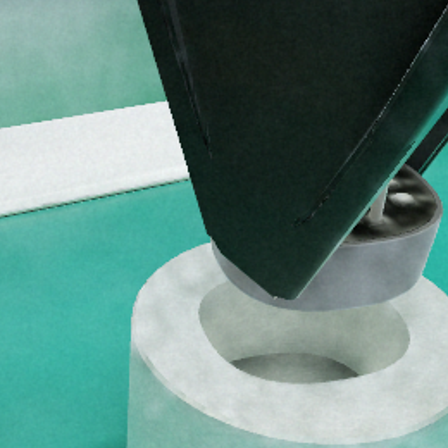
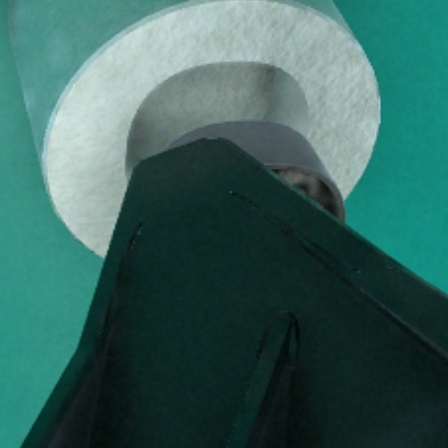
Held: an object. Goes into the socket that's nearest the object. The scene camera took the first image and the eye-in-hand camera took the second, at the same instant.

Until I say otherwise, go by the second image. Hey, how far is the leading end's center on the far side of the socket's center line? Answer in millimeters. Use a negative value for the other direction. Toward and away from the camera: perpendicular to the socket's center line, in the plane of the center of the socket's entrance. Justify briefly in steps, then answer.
The second image: leading end at [226, 200], socket at [218, 150]
The first image: leading end at [314, 259], socket at [303, 321]
Let g be the gap along the axis, d the offset away from the second image's camera, and s the offset to the right in the second image
s ≈ -1.5 mm
In the second image it looks 6.3 mm out along the axis: 0.65 g + 0.76 d + 0.01 s = 6.3
In the first image it looks 0.1 mm across the axis (right is positive): 0.62 d - 0.78 s = 0.1
Solving: g = 11.7 mm, d = -1.7 mm
Answer: -1.7
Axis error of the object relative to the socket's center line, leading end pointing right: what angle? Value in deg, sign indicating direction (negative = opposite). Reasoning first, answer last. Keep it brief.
Leading end at [226, 200]
10 mm back along its center line: [246, 252]
If it were straight, that would be at [247, 252]
The difference has a component of 1.2 px left
At about 8.23 px/mm, that's 1.2 / 8.23 = 0.1 mm
Its rear end leans asin(0.1 / 10) = 1° that way, so its leading end points right
Answer: 1
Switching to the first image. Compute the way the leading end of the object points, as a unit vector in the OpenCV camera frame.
[-0.05, 0.80, 0.59]
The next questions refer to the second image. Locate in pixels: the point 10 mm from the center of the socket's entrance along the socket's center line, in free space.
[237, 196]
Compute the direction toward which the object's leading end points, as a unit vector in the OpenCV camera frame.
[-0.28, -0.65, 0.71]
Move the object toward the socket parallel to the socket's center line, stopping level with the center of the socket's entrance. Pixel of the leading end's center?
[204, 145]
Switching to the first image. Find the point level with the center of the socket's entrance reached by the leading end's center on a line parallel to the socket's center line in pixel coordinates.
[302, 331]
